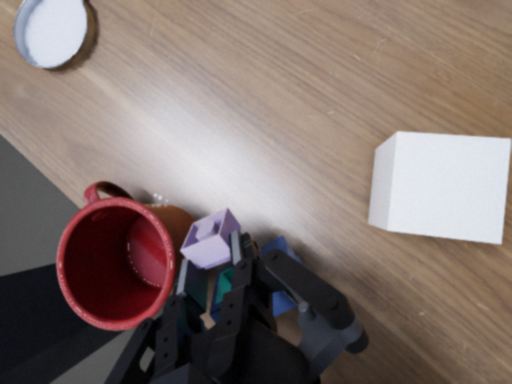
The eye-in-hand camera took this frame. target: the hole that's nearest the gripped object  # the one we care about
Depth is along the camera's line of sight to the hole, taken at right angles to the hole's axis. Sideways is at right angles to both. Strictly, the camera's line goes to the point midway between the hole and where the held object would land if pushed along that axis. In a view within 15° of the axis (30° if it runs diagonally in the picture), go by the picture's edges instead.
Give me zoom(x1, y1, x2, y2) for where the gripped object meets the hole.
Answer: zoom(170, 200, 310, 340)
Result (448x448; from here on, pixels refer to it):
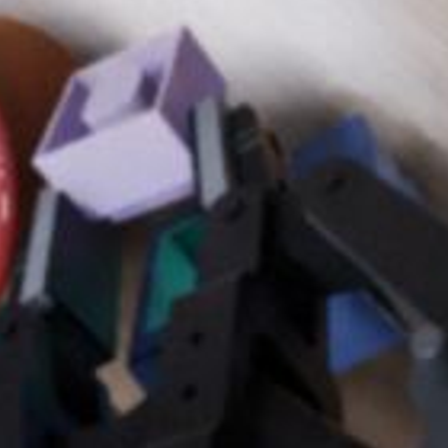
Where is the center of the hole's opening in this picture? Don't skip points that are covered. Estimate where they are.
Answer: (223, 242)
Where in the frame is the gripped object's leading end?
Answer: (170, 166)
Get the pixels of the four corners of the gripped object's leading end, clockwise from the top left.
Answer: (135, 147), (228, 109), (211, 187), (109, 226)
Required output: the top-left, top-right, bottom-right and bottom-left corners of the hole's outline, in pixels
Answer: (169, 235), (281, 175), (286, 251), (157, 318)
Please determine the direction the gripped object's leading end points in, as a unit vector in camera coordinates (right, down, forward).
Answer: [0.50, 0.77, 0.40]
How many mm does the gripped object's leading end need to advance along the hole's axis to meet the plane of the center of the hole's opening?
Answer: 23.3 mm
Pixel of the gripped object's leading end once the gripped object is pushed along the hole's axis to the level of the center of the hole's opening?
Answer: (224, 242)
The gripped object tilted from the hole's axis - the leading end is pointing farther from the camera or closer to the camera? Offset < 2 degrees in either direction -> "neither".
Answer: farther
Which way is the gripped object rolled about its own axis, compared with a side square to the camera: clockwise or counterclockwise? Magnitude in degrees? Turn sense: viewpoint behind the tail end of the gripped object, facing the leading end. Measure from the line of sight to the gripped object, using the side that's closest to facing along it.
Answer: clockwise, 33 degrees
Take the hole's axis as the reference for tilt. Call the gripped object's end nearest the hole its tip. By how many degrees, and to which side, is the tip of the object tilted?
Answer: 2° to the right
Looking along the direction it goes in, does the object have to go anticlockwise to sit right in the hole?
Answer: Yes
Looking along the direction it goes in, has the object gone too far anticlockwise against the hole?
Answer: No
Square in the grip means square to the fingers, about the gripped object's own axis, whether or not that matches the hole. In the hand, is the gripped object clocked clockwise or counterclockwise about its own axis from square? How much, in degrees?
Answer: clockwise, 13 degrees
